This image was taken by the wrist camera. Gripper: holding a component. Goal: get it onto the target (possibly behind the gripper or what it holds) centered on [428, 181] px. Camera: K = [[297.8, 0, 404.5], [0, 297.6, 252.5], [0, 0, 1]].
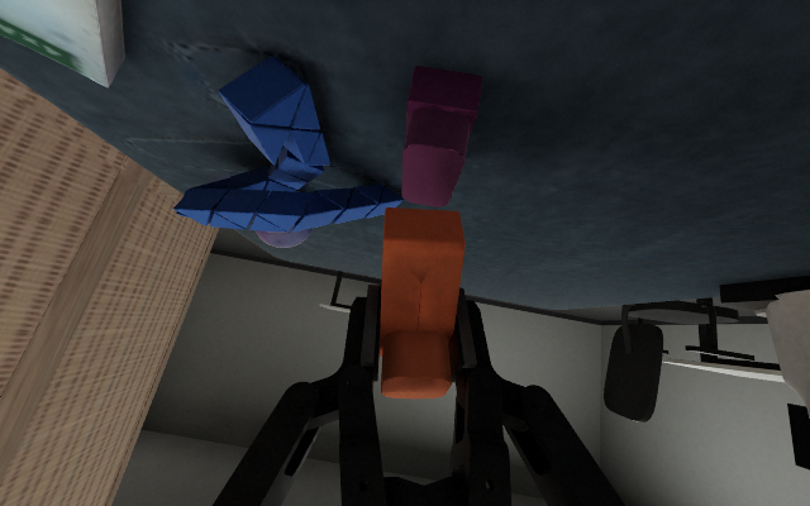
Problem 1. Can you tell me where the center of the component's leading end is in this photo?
(415, 258)
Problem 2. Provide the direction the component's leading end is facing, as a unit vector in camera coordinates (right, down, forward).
[0.00, -0.76, 0.65]
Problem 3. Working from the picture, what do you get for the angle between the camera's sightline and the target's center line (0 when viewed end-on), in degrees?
62°
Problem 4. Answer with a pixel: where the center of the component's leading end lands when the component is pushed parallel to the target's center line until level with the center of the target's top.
(428, 183)
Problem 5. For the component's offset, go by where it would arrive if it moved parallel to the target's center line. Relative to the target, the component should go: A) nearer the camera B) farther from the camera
A
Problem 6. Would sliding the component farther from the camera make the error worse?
Yes
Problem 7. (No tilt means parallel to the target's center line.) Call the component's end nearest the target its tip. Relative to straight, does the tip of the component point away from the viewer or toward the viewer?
away
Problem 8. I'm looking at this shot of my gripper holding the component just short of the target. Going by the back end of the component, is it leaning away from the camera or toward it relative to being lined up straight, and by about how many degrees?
Toward the camera, 26°
